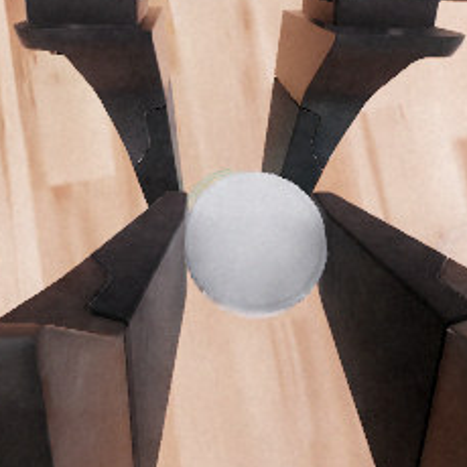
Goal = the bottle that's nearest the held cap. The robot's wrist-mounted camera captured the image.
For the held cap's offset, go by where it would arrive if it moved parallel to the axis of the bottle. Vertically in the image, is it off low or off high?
Low
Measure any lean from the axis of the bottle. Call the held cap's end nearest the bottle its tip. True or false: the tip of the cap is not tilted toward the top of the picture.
True
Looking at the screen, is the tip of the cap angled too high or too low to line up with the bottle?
Too low
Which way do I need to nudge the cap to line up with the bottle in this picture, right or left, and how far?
Left, 1.2 mm
